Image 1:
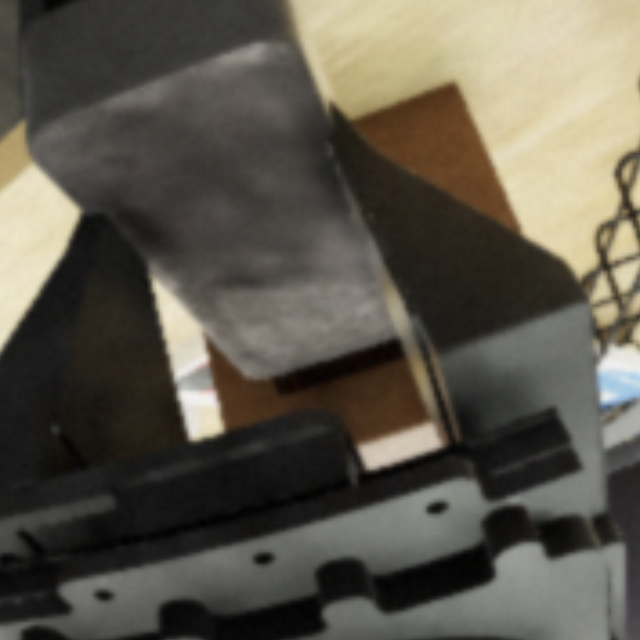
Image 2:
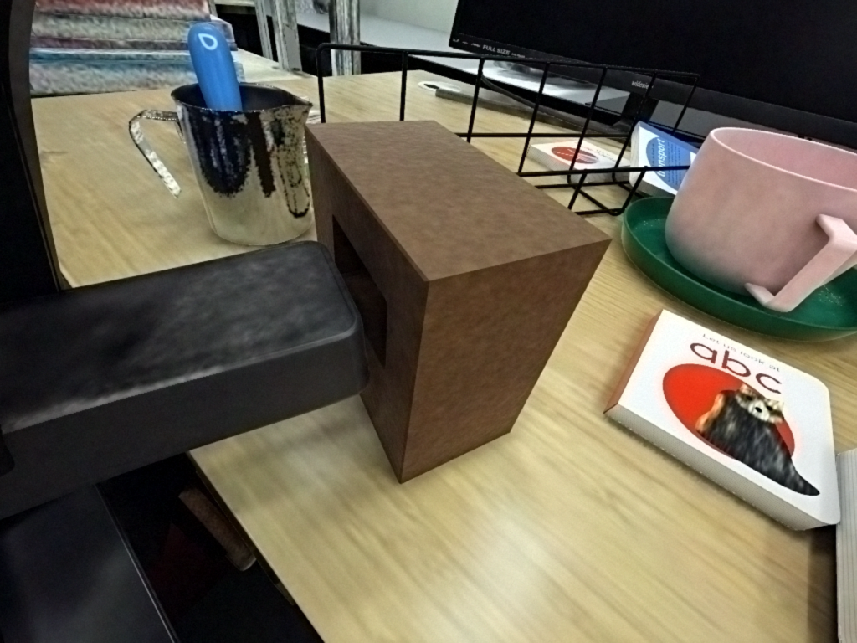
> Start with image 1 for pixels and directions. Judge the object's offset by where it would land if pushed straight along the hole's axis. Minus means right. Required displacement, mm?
-6.9 mm
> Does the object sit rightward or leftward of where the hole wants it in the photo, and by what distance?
Leftward, 6.9 mm
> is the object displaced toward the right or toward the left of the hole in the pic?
toward the left
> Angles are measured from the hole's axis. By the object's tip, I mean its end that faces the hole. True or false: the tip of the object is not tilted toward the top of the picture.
True
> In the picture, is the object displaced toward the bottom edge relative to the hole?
No
